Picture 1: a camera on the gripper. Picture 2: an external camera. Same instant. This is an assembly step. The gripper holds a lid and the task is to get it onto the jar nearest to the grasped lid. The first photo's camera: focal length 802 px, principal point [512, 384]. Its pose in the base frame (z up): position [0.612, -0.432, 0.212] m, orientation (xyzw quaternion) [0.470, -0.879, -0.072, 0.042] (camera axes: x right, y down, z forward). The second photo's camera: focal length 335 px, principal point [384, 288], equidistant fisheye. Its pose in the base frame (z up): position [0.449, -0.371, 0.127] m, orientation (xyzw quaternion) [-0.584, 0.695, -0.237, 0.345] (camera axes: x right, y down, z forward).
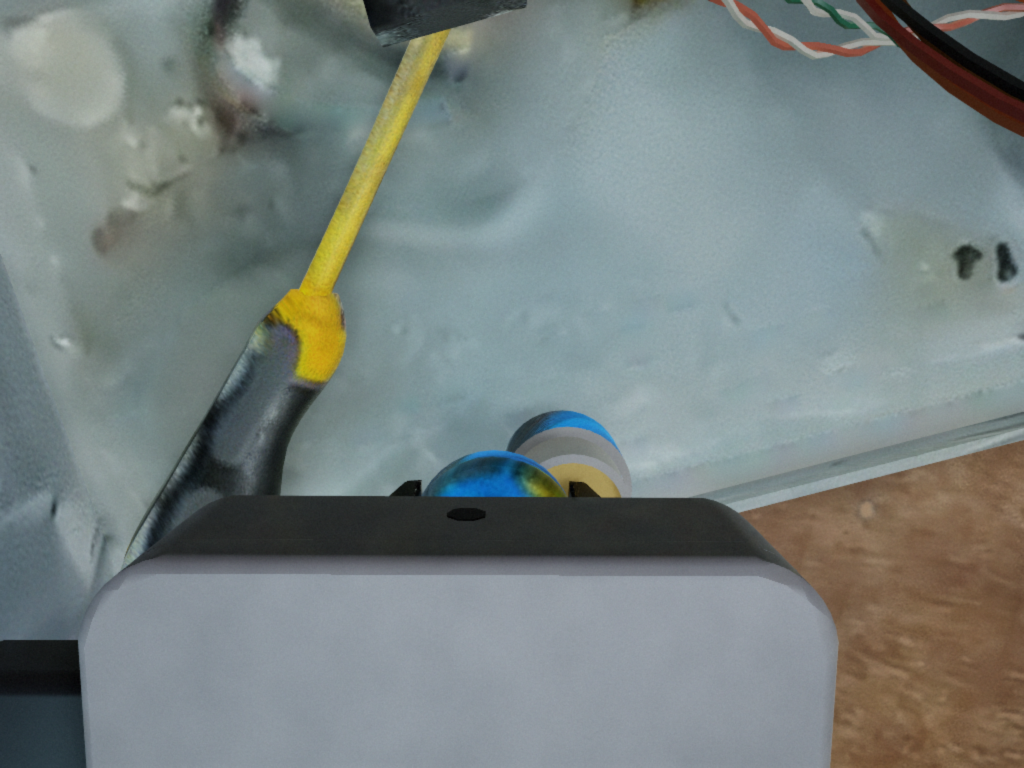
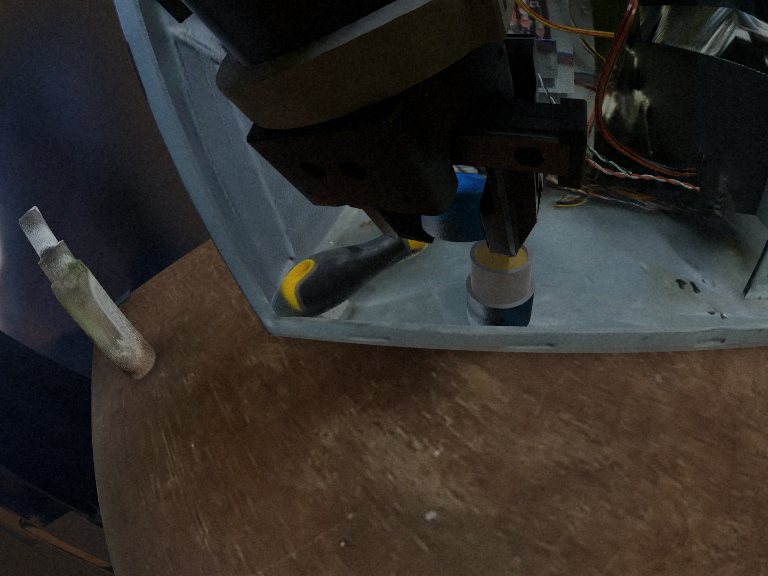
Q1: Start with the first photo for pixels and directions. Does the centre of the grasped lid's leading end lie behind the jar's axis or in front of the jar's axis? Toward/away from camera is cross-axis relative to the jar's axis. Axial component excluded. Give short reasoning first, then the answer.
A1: The first photo: leading end at [494, 529], jar at [572, 513]
The second photo: leading end at [461, 225], jar at [501, 252]
Let g be the gap along the axis, d the offset away from the first photo's camera, and s the offset to the right in the first photo
s ≈ -17.0 mm
In the first photo it looks -0.5 mm out along the axis: 0.33 g + 0.93 d + 0.13 s = -0.5
In the second photo it looks 11.1 mm out along the axis: 0.8 g - 0.6 d - 0.07 s = 11.1
Solving: g = 10.9 mm, d = -2.0 mm
Answer: in front

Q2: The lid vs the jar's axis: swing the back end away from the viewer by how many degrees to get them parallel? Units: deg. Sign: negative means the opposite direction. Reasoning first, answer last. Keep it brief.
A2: If it were straight, the lid would be seen about 20° from end-on
It's seen about 11° from end-on
Its back end leans 20 - 11 = 9° toward the viewer, so its leading end points away from the viewer
Answer: 9

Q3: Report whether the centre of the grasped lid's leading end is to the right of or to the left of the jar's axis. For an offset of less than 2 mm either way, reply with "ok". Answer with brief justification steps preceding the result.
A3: Leading end at [494, 529], jar at [572, 513]
Gap along the axis ≈ 10.9 mm
Pushed straight on, it lands at [494, 512]
Its miss has a component of 76.8 px to the left
Scale that way ≈ 4.51 px/mm
Offset = 76.8 / 4.51 = 17.0 mm
Answer: left

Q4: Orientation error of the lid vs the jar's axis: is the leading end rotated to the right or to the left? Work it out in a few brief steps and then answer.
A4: Leading end at [494, 529]
10 mm back along its center line: [494, 539]
If it were straight, that would be at [493, 547]
The difference has a component of 1.5 px to the right
At about 5.1 px/mm, that's 1.5 / 5.1 = 0.3 mm
Its back end leans asin(0.3 / 10) = 2° that way, so its leading end points to the left
Answer: left
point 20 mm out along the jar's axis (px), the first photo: [580, 546]
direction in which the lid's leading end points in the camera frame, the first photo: [-0.02, -0.01, 1.00]
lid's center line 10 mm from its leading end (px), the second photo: [461, 202]
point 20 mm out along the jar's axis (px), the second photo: [501, 211]
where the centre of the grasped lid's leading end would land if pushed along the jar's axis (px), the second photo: [463, 246]
